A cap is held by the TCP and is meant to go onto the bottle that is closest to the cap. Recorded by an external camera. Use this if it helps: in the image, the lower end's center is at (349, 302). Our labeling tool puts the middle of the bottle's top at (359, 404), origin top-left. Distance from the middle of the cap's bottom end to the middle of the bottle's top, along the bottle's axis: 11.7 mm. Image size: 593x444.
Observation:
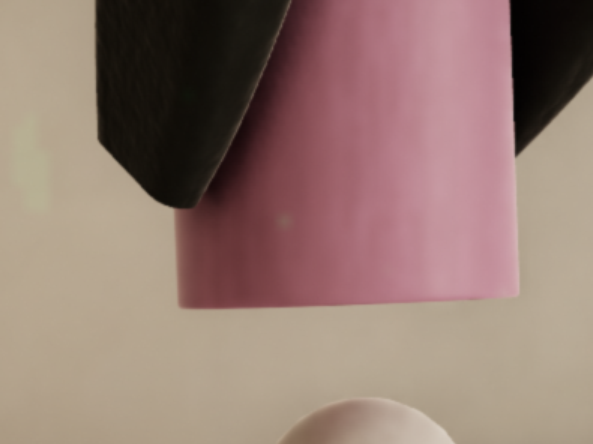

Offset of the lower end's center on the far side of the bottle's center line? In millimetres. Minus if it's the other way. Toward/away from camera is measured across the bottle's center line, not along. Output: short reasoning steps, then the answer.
Lower end at (349, 302), bottle at (359, 404)
Gap along the axis ≈ 11.7 mm
Pushed straight on, it lands at (355, 405)
Its miss has a component of 0.8 px toward the camera
Scale that way ≈ 2.88 px/mm
Offset = 0.8 / 2.88 = 0.3 mm
=> -0.3
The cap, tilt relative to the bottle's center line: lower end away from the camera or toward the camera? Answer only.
Toward
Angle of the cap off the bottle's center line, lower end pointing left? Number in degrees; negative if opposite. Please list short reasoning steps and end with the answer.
Lower end at (349, 302)
30 mm back along its center line: (337, 16)
If it were straight, that would be at (331, 14)
The difference has a component of 6.7 px right
At about 9.68 px/mm, that's 6.7 / 9.68 = 0.7 mm
Its back end leans asin(0.7 / 30) = 1° that way, so its lower end points left
=> 1
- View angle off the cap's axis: 89°
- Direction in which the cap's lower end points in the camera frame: [0.04, 0.99, 0.14]
